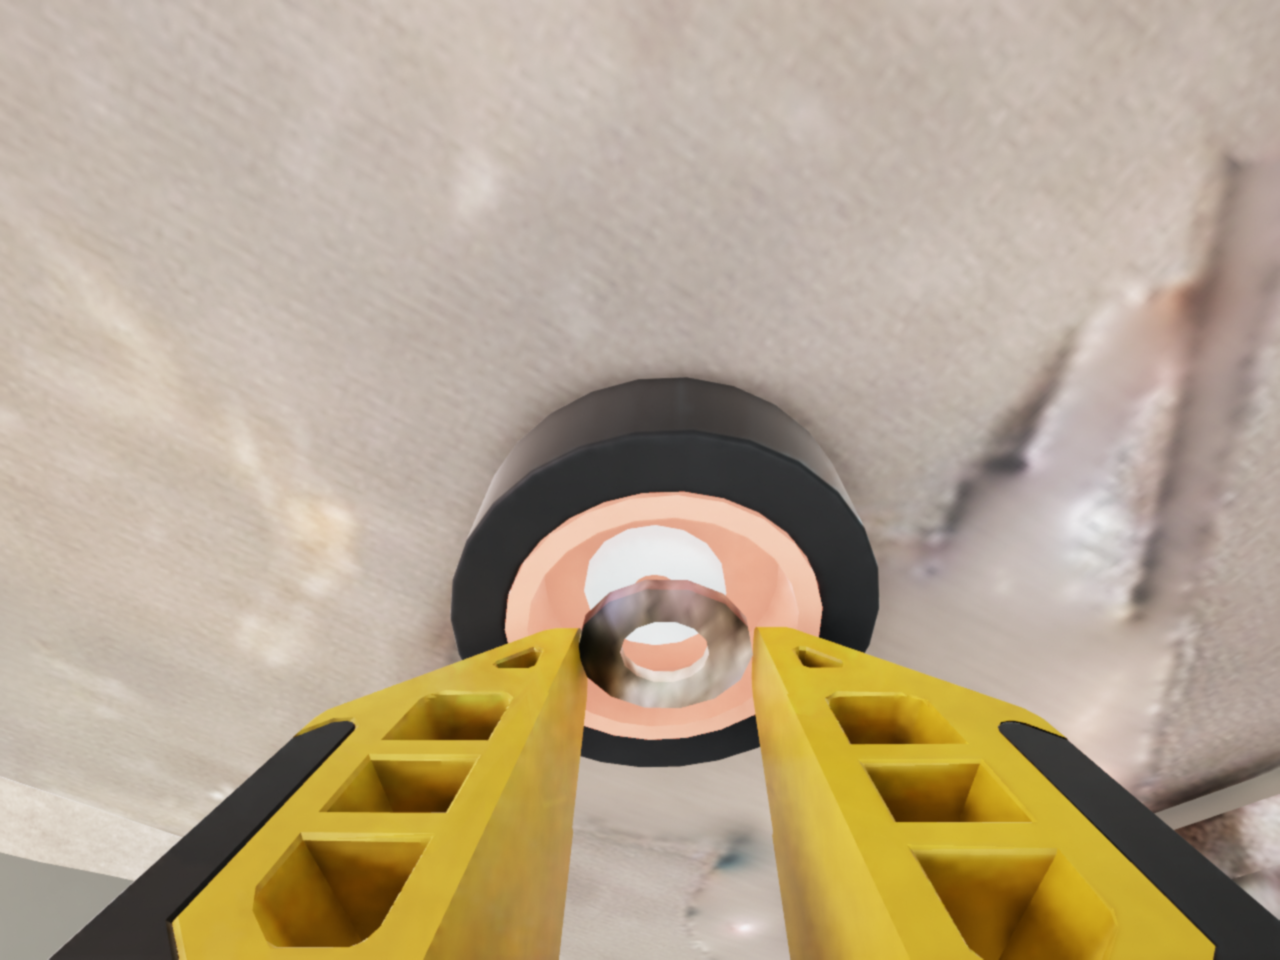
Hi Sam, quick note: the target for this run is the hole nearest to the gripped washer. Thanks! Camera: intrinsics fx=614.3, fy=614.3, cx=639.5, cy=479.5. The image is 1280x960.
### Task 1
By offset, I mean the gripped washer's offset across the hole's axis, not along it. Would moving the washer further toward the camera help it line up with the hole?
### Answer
No
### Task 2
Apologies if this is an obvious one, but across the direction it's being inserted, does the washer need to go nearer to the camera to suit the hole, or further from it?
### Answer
further
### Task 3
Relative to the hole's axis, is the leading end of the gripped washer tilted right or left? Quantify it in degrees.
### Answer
Right, 0.8°
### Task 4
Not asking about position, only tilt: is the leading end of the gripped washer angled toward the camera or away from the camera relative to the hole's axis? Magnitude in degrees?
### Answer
Toward, 1.3°
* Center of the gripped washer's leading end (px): (664, 642)
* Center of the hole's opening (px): (660, 634)
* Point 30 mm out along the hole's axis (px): (663, 820)
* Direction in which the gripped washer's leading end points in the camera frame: [0.03, -0.54, 0.84]
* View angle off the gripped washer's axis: 47.3°
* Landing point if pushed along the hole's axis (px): (664, 625)
